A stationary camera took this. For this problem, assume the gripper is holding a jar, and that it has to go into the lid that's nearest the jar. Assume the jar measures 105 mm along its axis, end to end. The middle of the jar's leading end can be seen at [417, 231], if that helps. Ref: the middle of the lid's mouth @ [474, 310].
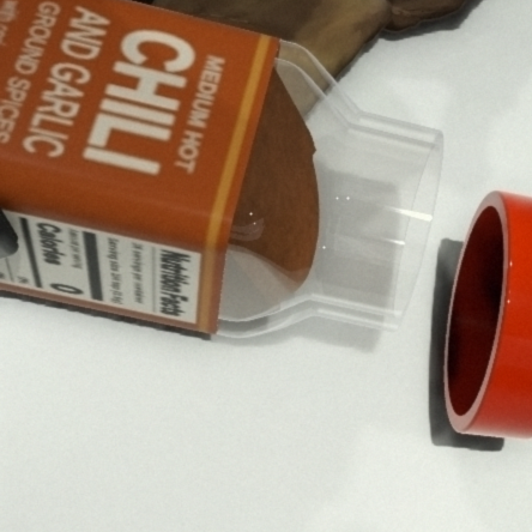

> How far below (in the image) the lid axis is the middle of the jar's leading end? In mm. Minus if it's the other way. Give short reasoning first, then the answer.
Leading end at [417, 231], lid at [474, 310]
Gap along the axis ≈ 11.5 mm
Pushed straight in, it lands at [478, 241]
Its miss has a component of 68.4 px toward the top of the picture
Scale that way ≈ 5.5 px/mm
Offset = 68.4 / 5.5 = 12.4 mm
Answer: -12.4

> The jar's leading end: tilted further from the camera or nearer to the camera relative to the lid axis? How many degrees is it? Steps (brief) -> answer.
If it were straight, the jar would be seen about 81° from end-on
It's seen about 84° from end-on
Its back end leans 84 - 81 = 3° further from the camera, so its leading end points nearer to the camera
Answer: nearer, 3 degrees

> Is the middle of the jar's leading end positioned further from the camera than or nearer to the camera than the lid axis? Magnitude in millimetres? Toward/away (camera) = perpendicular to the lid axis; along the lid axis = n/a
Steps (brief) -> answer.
Leading end at [417, 231], lid at [474, 310]
Gap along the axis ≈ 11.5 mm
Pushed straight in, it lands at [478, 241]
Its miss has a component of 6.4 px further from the camera
Scale that way ≈ 1.14 px/mm
Offset = 6.4 / 1.14 = 5.6 mm
Answer: further, 5.6 mm

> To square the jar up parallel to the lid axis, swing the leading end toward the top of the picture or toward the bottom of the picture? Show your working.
Leading end at [417, 231]
50 mm back along its center line: [140, 167]
If it were straight, that would be at [135, 186]
The difference has a component of 19.7 px toward the top of the picture
At about 5.75 px/mm, that's 19.7 / 5.75 = 3.4 mm
Its back end leans asin(3.4 / 50) = 4° that way, so its leading end points toward the bottom of the picture
Answer: up
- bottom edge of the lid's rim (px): [457, 416]
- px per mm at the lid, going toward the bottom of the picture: 5.6
